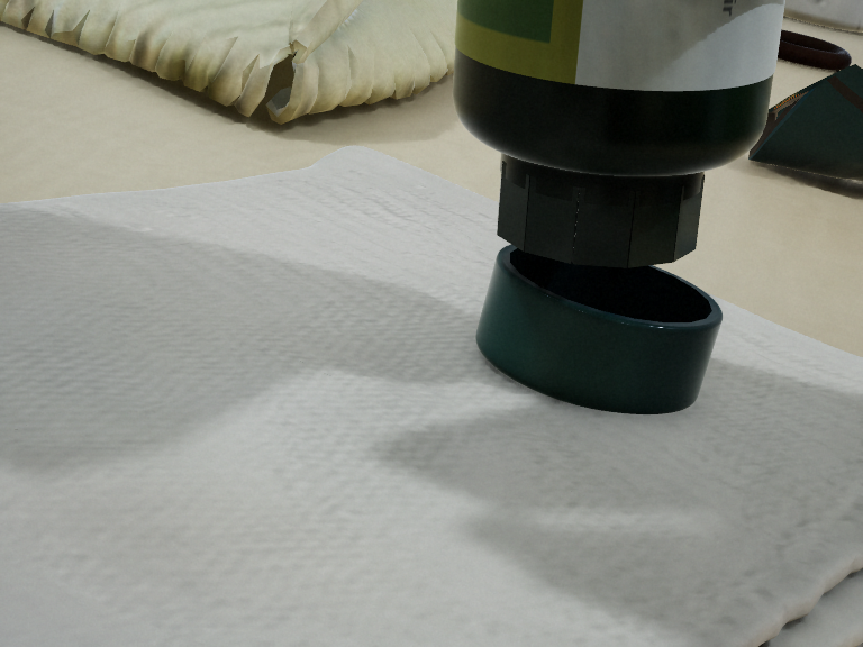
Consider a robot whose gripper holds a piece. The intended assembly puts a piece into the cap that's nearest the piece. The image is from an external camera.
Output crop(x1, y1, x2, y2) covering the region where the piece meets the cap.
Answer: crop(370, 0, 840, 470)
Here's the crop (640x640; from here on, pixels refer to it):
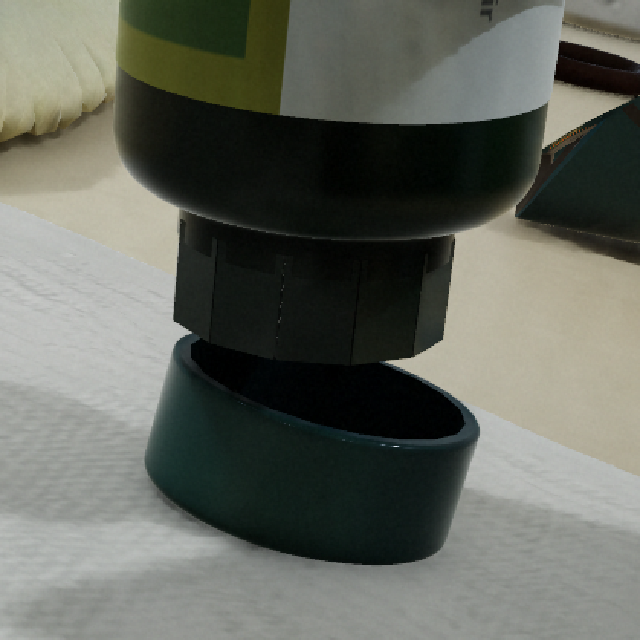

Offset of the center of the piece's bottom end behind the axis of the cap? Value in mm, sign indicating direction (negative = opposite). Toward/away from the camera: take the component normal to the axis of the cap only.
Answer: -0.9

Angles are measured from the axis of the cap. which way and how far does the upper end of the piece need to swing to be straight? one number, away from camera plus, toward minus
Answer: +3°

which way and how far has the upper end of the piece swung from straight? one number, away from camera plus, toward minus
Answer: -3°
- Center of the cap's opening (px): (327, 385)
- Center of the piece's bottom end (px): (306, 318)
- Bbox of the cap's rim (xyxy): [189, 333, 465, 442]
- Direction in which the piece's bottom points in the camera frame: [-0.06, 0.93, 0.36]
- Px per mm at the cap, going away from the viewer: 2.3
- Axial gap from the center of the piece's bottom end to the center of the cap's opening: 7.6 mm
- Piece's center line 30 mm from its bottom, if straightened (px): (374, 77)
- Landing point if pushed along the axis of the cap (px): (289, 376)
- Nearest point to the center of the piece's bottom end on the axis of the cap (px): (343, 327)
